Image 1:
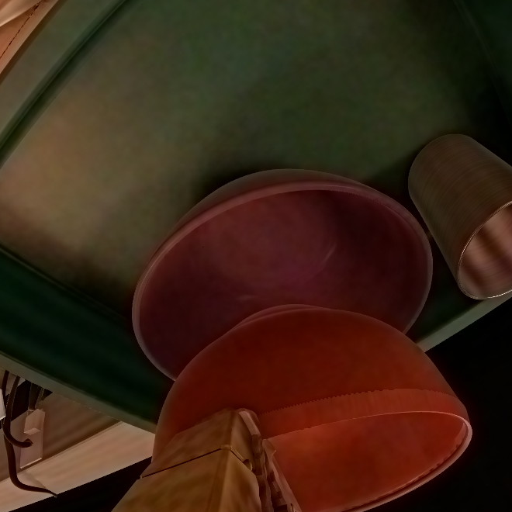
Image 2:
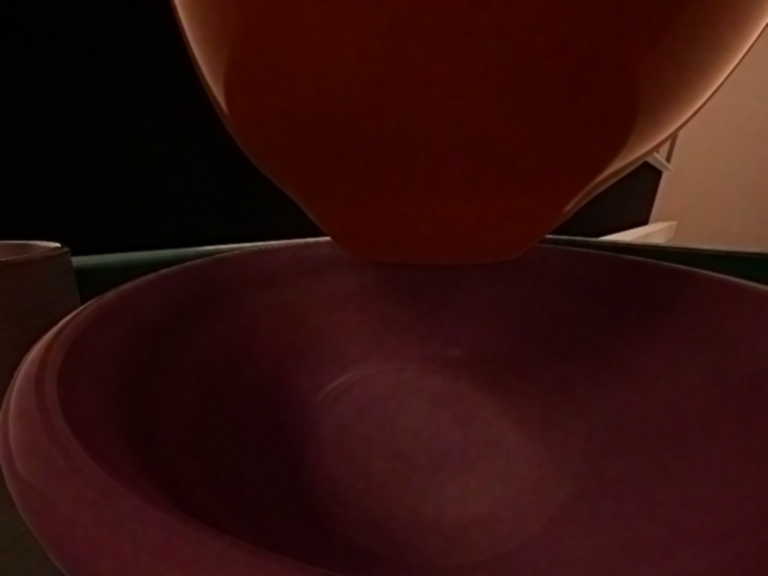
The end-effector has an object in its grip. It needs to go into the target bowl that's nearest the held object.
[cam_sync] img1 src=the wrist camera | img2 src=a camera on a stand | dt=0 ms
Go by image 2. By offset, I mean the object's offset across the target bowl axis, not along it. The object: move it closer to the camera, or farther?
Closer
